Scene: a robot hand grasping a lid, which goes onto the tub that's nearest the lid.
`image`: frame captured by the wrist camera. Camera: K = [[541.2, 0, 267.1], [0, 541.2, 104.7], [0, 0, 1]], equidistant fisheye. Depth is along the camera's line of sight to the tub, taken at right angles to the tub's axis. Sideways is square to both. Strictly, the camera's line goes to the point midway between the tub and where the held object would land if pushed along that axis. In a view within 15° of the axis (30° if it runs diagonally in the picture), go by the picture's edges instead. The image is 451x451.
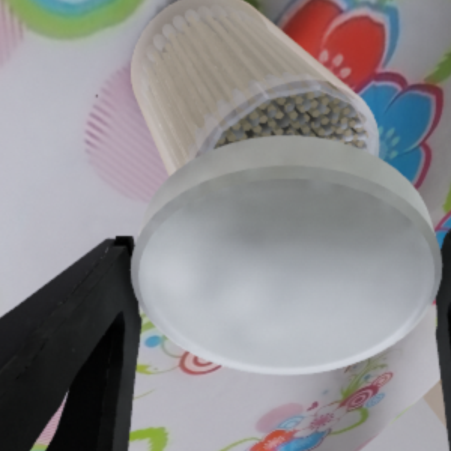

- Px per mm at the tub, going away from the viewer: 2.9
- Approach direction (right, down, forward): [-0.39, -0.44, 0.81]
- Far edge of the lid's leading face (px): (338, 337)
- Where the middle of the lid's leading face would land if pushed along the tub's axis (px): (229, 168)
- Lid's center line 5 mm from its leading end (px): (287, 279)
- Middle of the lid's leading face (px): (287, 259)
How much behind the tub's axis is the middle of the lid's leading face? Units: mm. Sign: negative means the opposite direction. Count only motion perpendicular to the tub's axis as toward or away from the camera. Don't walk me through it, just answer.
-13.8
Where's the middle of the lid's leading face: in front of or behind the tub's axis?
In front
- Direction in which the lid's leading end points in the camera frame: [0.01, -0.49, 0.87]
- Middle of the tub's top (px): (289, 179)
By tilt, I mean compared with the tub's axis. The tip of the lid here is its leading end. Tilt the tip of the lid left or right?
Left
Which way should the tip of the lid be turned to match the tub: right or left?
Left
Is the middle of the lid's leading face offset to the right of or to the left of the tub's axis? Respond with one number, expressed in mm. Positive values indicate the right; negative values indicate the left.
-10.2
